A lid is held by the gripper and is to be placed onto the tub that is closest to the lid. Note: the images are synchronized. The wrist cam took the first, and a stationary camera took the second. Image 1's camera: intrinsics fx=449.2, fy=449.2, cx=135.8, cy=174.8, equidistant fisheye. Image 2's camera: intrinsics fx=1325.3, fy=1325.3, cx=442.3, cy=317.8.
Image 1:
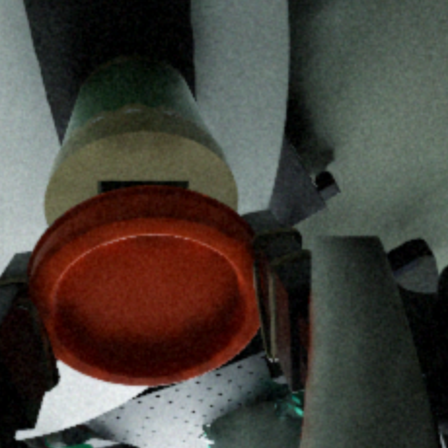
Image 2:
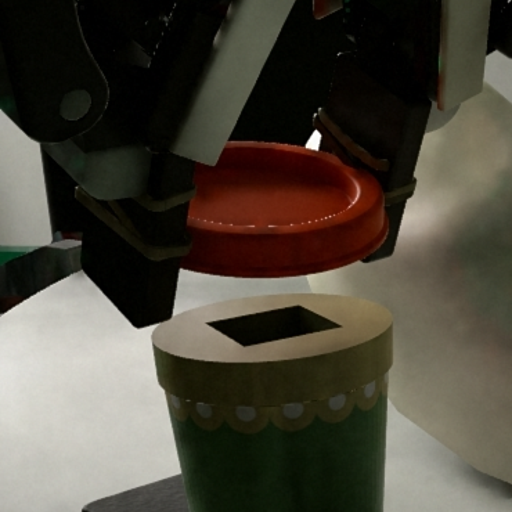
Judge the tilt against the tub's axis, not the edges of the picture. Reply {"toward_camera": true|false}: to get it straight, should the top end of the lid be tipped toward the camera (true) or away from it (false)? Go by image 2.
{"toward_camera": false}
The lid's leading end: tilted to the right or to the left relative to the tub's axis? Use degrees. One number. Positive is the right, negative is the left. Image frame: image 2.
-6
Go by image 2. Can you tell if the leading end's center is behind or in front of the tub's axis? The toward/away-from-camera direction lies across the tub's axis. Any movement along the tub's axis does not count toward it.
Behind
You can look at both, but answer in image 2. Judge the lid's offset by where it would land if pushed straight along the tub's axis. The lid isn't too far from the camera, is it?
Yes, it is.
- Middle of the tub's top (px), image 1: (142, 213)
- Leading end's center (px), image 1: (148, 291)
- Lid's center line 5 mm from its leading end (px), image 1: (149, 307)
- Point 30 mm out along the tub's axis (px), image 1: (150, 322)
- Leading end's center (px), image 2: (253, 221)
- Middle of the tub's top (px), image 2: (272, 323)
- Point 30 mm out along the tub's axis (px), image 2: (259, 170)
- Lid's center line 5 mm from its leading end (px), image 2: (254, 196)
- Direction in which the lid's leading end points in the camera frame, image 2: [-0.08, 0.89, 0.45]
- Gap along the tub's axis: 19.7 mm
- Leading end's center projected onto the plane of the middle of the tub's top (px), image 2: (262, 319)
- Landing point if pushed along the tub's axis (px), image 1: (142, 226)
